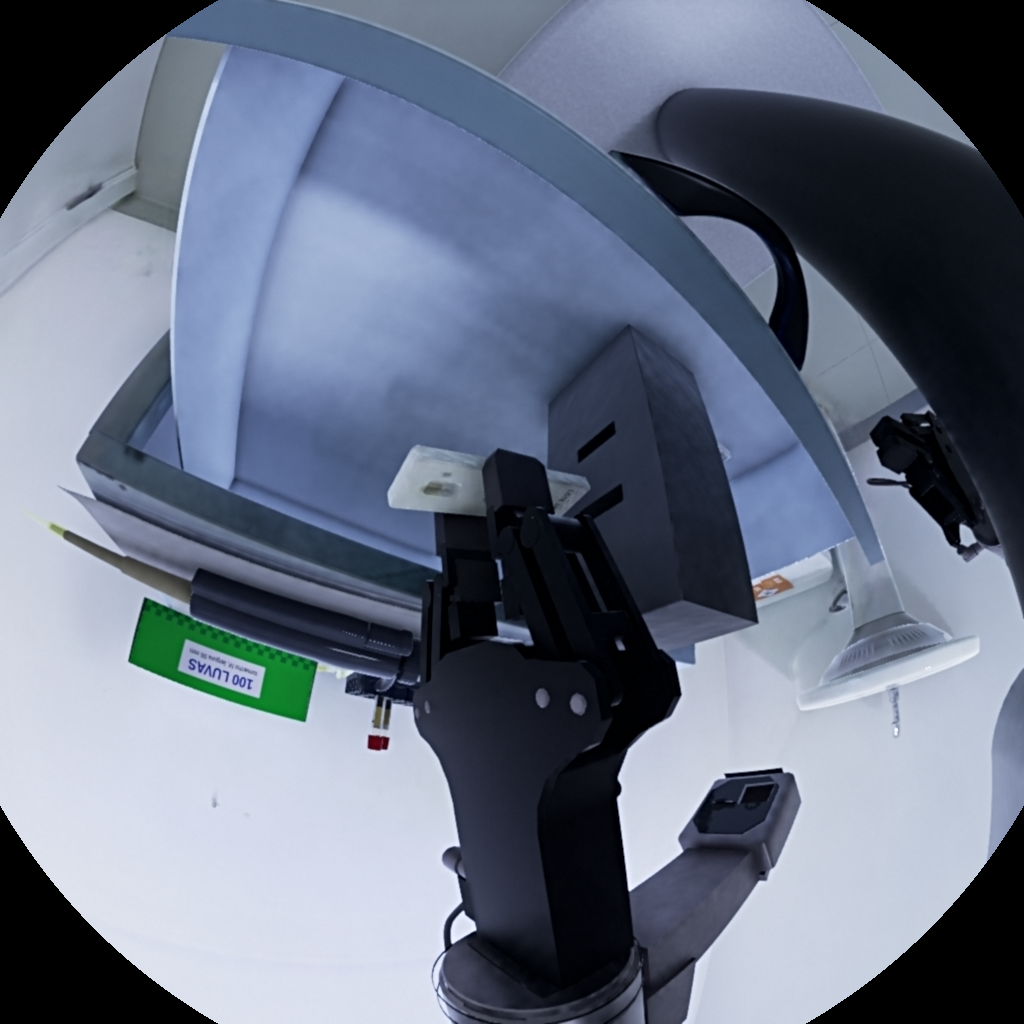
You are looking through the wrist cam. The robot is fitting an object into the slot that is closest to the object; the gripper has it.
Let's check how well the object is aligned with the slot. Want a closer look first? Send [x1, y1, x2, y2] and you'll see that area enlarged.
[320, 240, 720, 640]
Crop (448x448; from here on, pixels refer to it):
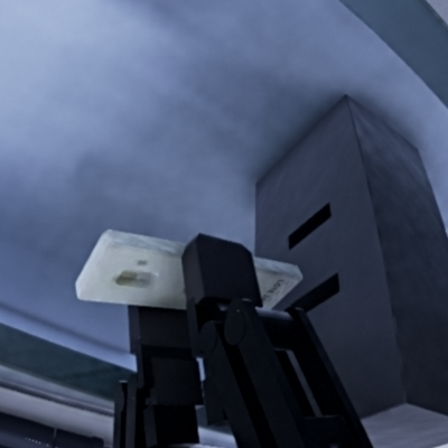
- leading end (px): [280, 291]
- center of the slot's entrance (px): [313, 298]
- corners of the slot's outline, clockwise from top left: [290, 304], [338, 272], [340, 291], [291, 322]
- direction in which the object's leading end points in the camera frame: [0.79, 0.08, 0.60]
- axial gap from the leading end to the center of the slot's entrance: 14.2 mm
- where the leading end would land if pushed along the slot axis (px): [312, 305]
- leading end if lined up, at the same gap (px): [282, 284]
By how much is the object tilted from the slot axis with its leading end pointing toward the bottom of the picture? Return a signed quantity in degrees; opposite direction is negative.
-11
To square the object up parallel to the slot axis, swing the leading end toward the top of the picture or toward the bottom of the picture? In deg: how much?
11 degrees down
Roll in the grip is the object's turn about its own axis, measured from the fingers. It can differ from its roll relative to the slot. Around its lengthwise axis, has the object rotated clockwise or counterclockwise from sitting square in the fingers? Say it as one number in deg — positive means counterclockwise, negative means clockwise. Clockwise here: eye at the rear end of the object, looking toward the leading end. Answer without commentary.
10
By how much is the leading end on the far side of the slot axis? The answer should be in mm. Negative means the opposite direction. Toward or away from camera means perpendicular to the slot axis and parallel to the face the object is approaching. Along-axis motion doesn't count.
-0.9
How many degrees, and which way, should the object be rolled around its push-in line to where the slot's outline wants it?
11° clockwise.
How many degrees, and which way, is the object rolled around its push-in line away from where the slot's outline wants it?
11° counterclockwise.
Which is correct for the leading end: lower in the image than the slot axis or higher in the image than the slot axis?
lower
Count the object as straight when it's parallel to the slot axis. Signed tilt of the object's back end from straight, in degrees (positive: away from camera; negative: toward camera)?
-15°
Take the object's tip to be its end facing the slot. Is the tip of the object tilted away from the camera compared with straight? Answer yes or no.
yes
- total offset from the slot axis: 2.7 mm
